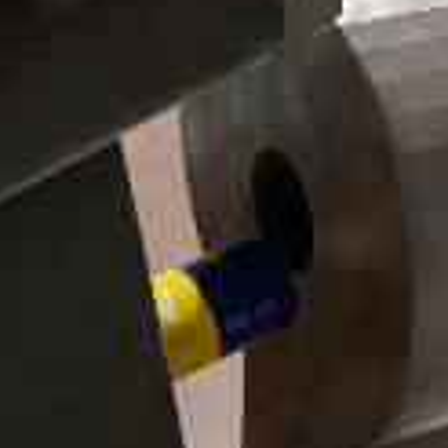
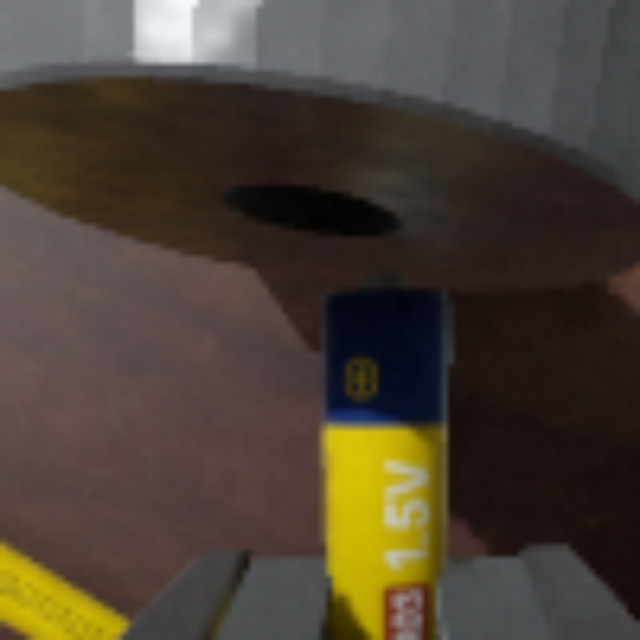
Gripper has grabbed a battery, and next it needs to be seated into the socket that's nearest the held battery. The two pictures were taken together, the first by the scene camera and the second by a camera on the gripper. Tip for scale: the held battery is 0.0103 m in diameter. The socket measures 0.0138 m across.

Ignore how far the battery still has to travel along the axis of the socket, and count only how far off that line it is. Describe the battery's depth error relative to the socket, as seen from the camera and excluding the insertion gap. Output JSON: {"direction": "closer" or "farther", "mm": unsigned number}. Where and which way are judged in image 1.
{"direction": "closer", "mm": 2.6}
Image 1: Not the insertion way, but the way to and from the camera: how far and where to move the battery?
2.6 mm farther from the camera
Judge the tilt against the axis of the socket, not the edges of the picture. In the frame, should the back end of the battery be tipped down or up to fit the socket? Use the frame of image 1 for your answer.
up
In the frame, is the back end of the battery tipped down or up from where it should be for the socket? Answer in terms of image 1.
down
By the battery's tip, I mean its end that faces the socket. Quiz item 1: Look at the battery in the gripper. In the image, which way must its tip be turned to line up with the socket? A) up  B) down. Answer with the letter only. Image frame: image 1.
B
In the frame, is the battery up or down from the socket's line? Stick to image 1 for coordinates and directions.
It's down from the line in the frame.
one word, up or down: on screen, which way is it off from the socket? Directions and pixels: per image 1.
down
